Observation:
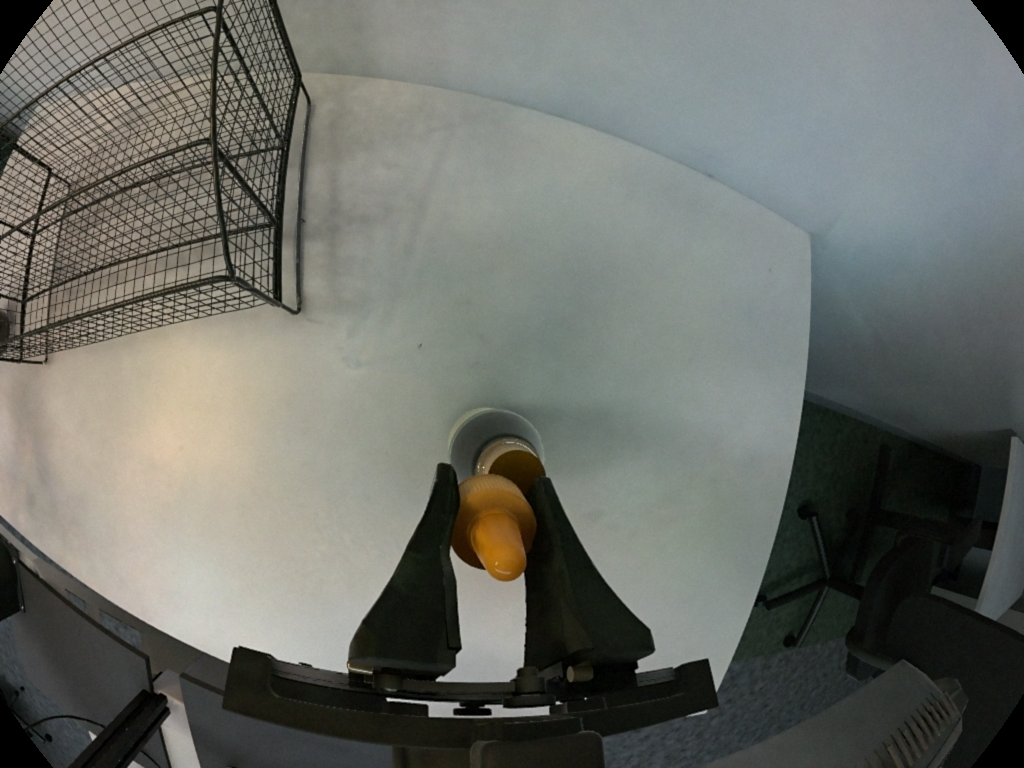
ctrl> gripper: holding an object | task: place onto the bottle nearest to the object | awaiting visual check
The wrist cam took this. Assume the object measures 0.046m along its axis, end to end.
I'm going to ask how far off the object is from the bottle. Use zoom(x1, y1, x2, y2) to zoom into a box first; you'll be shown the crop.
zoom(390, 410, 600, 620)
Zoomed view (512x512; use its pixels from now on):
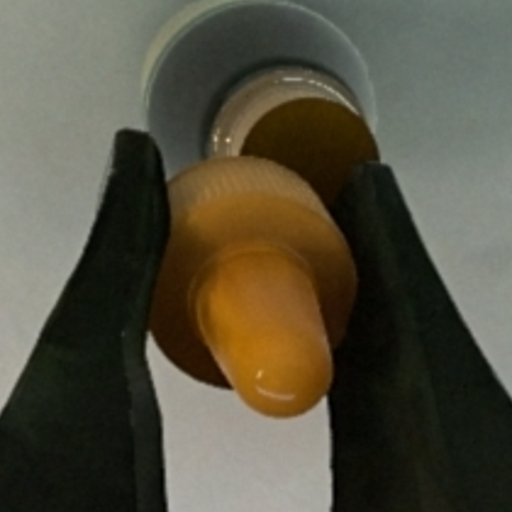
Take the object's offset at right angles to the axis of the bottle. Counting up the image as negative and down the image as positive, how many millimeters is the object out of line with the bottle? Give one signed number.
+8.8 mm
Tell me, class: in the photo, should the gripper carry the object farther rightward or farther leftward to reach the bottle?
It should carry it farther rightward.
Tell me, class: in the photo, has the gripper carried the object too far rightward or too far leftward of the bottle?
It has carried it too far leftward.
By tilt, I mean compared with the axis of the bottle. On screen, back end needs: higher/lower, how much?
Higher, 5°
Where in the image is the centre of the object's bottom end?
[233, 250]
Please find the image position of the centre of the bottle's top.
[309, 169]
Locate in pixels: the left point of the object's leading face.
[132, 253]
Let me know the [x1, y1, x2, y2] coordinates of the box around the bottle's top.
[236, 97, 380, 238]
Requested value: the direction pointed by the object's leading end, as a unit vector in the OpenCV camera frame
[-0.20, -0.04, 0.98]
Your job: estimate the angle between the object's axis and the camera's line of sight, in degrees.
22
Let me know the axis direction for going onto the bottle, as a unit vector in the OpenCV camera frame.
[-0.16, 0.04, 0.99]
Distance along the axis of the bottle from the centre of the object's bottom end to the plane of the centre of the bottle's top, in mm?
Hard to tell when looking along the axis: about 15 to 33 mm. A side view would help.
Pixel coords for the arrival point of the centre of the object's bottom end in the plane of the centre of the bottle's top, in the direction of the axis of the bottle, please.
[222, 221]
